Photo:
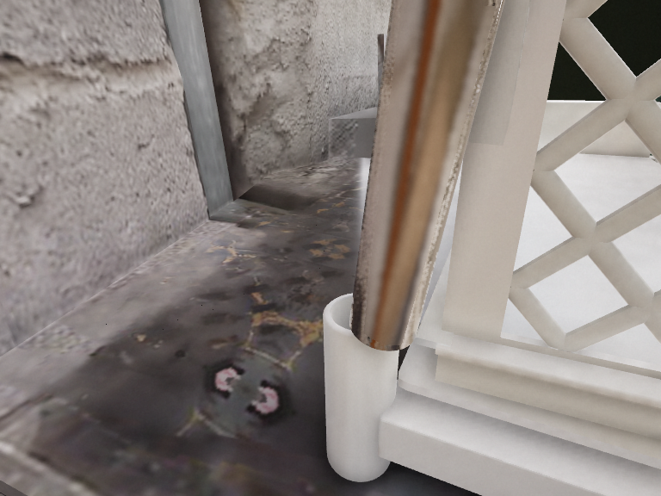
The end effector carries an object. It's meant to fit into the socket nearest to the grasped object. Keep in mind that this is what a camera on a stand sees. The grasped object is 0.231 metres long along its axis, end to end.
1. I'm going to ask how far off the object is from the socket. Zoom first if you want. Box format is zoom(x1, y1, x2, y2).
zoom(250, 70, 630, 450)
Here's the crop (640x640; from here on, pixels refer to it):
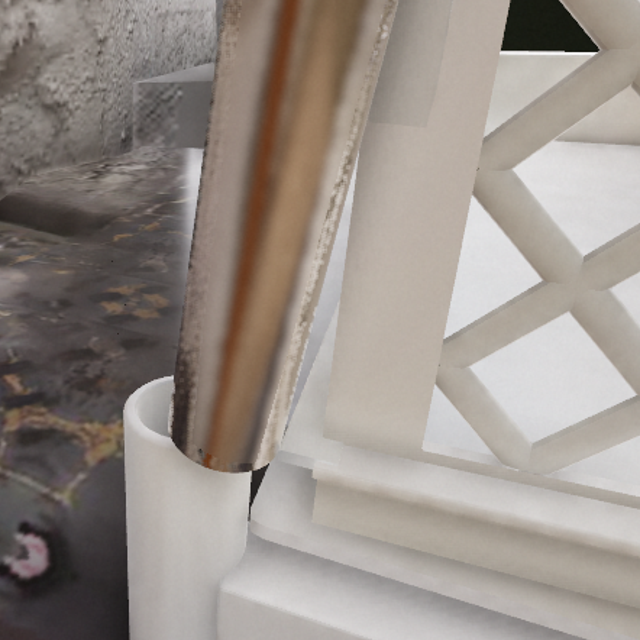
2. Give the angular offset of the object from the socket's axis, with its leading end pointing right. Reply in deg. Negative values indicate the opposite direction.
-6
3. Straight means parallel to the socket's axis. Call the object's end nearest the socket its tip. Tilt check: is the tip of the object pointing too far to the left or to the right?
left
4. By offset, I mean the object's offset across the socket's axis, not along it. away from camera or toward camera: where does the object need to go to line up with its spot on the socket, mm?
away from camera, 9.9 mm
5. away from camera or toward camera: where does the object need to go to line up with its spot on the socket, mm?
away from camera, 9.9 mm
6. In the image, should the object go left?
Yes
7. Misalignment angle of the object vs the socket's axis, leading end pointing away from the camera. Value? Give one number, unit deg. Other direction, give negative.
8
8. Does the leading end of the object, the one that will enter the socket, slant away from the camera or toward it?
away
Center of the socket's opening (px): [189, 407]
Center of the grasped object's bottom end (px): [224, 429]
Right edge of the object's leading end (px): [280, 437]
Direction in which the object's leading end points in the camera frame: [-0.07, 0.84, 0.54]
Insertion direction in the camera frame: [0.01, 0.91, 0.41]
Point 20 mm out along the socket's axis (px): [191, 288]
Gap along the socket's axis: 3.2 mm
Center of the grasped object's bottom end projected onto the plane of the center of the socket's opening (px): [223, 448]
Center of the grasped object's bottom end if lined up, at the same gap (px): [189, 389]
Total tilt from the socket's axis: 10°
